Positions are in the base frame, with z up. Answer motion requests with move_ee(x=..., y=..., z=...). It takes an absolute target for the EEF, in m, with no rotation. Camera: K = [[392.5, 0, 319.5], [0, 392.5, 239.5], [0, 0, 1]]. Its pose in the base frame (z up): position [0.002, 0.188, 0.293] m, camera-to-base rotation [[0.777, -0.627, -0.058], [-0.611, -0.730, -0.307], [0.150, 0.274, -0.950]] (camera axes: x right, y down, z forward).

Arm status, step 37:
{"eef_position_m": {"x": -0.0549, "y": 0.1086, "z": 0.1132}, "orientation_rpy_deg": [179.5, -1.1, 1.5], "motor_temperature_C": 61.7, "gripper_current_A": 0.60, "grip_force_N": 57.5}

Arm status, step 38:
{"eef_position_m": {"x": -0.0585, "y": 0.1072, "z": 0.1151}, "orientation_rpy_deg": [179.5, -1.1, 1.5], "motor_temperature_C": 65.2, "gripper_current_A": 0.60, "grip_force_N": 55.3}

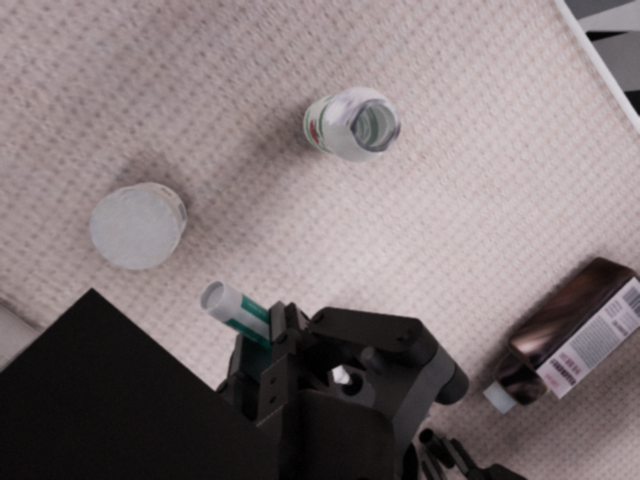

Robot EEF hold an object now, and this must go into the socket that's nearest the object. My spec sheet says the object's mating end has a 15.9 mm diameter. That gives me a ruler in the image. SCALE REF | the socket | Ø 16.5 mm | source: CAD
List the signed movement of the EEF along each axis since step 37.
{"x": -0.0036, "y": -0.0014, "z": 0.0019}
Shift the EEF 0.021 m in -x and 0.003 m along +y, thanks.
move_ee(x=-0.0795, y=0.1102, z=0.1151)
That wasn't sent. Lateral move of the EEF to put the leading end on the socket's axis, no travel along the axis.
move_ee(x=-0.0588, y=0.1075, z=0.1146)
